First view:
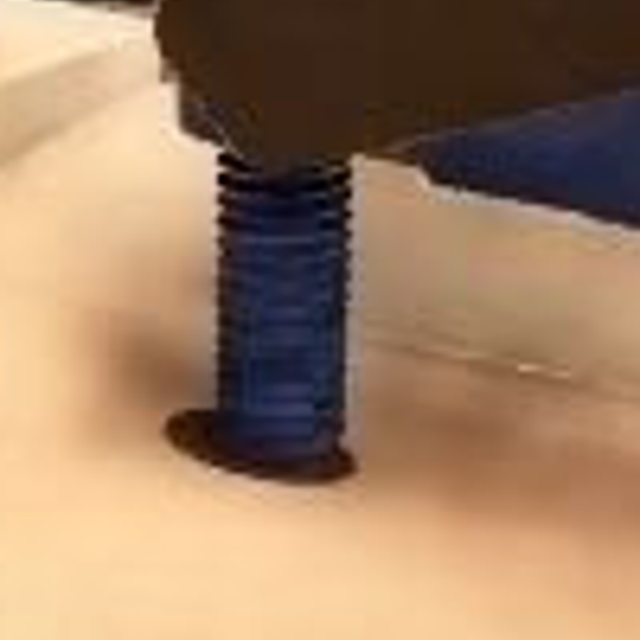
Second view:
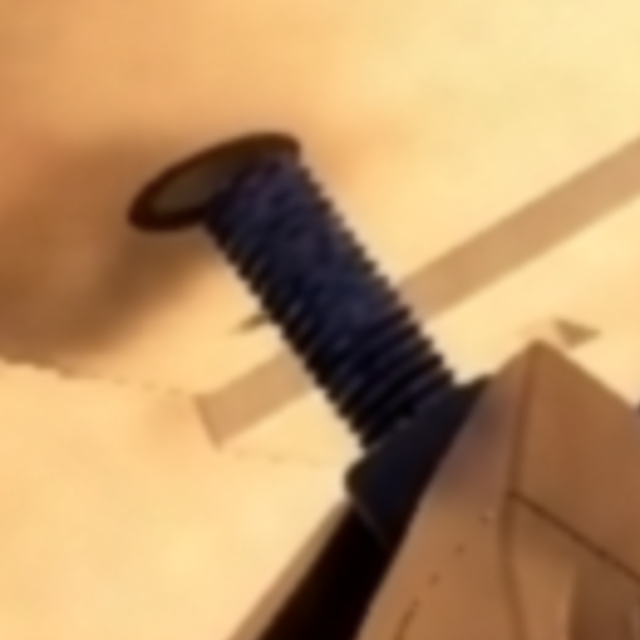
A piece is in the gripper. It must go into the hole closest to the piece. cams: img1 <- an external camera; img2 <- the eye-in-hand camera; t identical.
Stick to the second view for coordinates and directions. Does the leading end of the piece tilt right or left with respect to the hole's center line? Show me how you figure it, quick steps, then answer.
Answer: Leading end at (247, 185)
20 mm back along its center line: (418, 429)
If it were straight, that would be at (370, 449)
The difference has a component of 53.0 px right
At about 15.45 px/mm, that's 53.0 / 15.45 = 3.4 mm
Its back end leans asin(3.4 / 20) = 10° that way, so its leading end points left
So: left
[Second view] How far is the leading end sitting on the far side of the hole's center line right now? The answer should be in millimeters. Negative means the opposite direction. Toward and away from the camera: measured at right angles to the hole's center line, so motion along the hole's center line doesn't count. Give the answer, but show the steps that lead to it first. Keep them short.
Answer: The second view: leading end at (247, 185), hole at (215, 184)
The first view: leading end at (279, 434), hole at (259, 444)
Let g be the gap along the axis, d the offset away from the second view's camera, and s the offset to the right in the second view
s ≈ 2.0 mm
In the second view it looks 1.0 mm out along the axis: 0.93 g + 0.36 d = 1.0
In the first view it looks 1.1 mm across the axis (right is positive): -0.92 d - 0.38 s = 1.1
Solving: g = 1.9 mm, d = -2.0 mm
So: -2.0
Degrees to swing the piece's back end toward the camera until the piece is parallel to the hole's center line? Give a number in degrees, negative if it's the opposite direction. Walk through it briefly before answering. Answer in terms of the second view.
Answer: If it were straight, the piece would be seen about 69° from end-on
It's seen about 75° from end-on
Its back end leans 75 - 69 = 6° away from the camera, so its leading end points toward the camera
So: 6
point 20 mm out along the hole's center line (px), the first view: (321, 145)
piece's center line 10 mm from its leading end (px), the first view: (283, 285)
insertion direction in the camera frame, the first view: [-0.18, 0.96, 0.20]
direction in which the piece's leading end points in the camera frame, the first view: [0.00, 0.96, 0.29]
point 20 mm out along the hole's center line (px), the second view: (334, 444)
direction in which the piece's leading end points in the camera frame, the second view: [-0.57, -0.80, 0.16]
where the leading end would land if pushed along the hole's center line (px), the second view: (237, 162)
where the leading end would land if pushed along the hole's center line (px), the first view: (273, 461)
